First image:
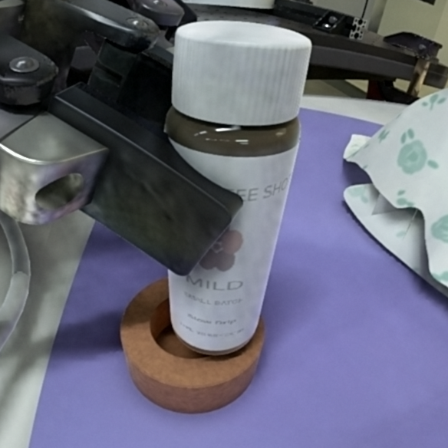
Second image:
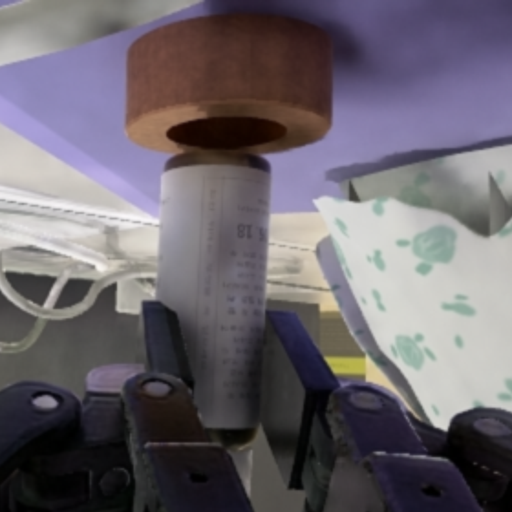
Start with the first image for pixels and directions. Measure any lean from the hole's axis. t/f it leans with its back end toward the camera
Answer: true

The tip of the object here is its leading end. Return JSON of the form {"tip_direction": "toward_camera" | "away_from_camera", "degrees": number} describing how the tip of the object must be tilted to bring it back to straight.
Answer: {"tip_direction": "toward_camera", "degrees": 2}

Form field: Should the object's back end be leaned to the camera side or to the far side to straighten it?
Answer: The back end should be leaned 2° to the far side.

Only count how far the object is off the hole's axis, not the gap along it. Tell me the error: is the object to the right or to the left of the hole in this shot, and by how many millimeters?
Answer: To the right, 6.2 millimeters

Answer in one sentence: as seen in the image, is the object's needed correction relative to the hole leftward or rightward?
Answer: Its needed correction is leftward.

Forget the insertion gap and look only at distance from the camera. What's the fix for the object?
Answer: Move it away from the camera.

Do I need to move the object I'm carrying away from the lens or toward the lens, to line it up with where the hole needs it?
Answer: I need to move it away from the lens.

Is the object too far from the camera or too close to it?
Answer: Too close to the camera, by 2.7 mm.
